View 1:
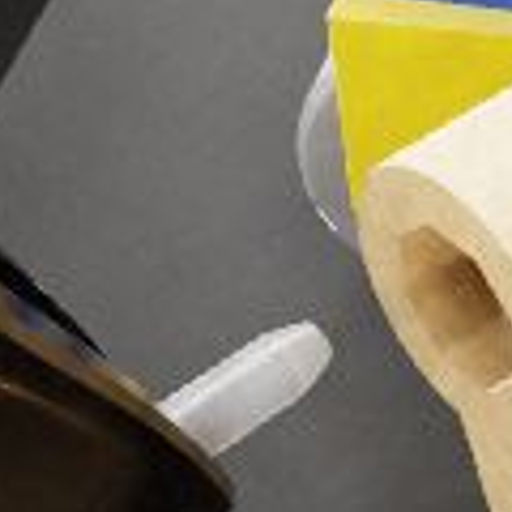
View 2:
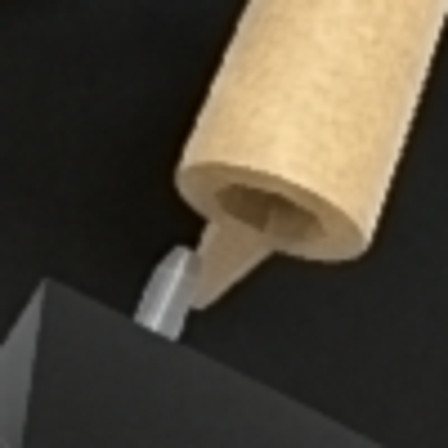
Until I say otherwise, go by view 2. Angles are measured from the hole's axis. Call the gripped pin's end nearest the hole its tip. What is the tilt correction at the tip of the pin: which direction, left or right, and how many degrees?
Left, 3°
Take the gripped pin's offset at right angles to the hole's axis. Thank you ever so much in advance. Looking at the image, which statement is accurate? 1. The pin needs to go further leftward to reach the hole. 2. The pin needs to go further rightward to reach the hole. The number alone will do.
2
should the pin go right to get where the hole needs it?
yes
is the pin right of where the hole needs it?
no
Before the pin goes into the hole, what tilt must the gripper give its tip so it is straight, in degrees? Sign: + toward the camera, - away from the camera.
-4°
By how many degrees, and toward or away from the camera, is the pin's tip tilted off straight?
4 degrees, toward the camera.
